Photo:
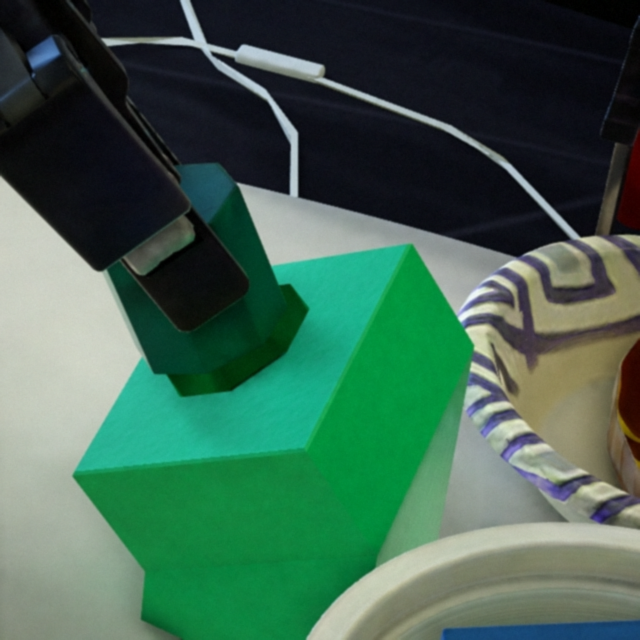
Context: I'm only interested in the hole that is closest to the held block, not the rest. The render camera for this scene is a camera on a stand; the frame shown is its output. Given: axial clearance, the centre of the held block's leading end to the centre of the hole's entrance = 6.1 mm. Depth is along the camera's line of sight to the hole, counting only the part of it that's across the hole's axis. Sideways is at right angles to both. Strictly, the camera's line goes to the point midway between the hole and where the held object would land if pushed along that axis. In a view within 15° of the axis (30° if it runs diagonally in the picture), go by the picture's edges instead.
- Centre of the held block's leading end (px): (212, 328)
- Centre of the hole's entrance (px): (235, 339)
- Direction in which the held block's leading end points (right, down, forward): [0.31, 0.79, 0.52]
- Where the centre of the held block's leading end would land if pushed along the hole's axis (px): (223, 345)
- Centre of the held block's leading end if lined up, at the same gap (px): (224, 323)
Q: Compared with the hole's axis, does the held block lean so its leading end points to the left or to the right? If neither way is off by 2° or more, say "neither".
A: Left
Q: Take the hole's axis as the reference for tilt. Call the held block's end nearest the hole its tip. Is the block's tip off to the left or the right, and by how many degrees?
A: The left, 10°
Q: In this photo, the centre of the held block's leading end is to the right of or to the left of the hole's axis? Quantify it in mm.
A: Left, 3.5 mm
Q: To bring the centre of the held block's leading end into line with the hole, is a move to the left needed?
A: No
